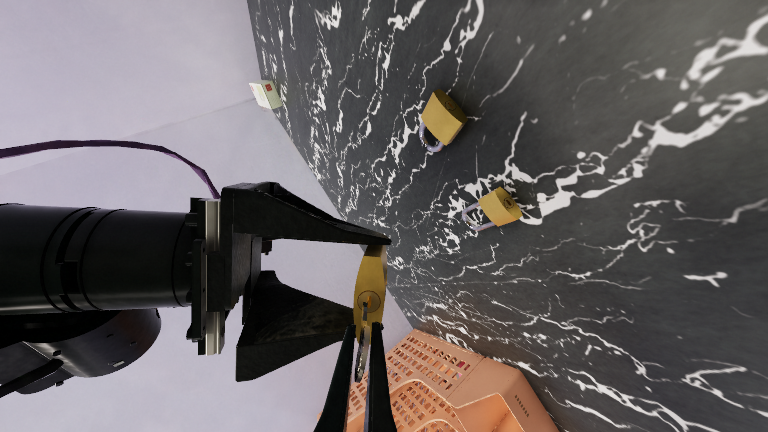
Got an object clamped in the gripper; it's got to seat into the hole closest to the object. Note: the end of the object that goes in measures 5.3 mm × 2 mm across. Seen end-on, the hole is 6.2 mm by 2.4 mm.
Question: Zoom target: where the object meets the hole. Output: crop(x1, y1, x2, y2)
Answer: crop(320, 270, 420, 370)
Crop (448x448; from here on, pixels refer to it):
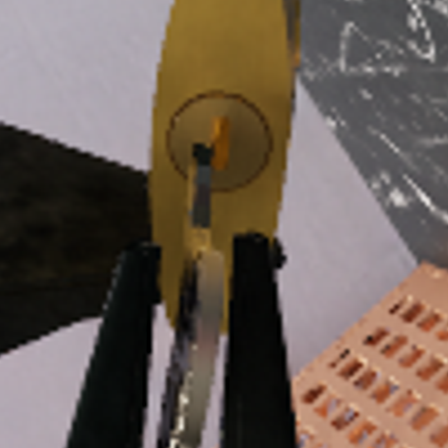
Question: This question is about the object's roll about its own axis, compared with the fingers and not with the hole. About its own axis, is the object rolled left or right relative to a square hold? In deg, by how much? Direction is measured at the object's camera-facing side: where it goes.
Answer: 5.6° right
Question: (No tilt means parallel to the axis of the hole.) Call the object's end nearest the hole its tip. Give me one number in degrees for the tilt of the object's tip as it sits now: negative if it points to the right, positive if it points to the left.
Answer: +6.1°
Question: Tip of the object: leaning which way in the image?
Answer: Left
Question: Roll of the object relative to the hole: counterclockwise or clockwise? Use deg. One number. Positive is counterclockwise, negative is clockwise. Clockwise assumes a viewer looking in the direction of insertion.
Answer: -7.3
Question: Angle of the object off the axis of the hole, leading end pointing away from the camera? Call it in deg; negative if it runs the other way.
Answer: -4.9
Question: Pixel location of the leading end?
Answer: (201, 150)
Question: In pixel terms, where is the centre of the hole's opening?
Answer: (219, 143)
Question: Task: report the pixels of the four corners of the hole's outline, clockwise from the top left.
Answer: (210, 115), (231, 117), (228, 170), (207, 168)
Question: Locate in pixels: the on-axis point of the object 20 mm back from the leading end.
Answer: (194, 271)
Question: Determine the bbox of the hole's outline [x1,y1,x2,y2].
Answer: [207, 115, 231, 170]
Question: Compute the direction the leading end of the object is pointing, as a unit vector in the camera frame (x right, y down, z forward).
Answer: [-0.04, -0.24, 0.97]
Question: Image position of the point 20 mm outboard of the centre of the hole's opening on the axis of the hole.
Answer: (197, 238)
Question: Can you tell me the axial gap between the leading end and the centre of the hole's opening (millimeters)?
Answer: 3.0
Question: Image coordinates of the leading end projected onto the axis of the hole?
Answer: (216, 155)
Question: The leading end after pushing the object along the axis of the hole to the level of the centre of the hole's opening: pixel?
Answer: (204, 138)
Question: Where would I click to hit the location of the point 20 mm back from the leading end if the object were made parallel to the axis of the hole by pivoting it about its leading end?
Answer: (175, 250)
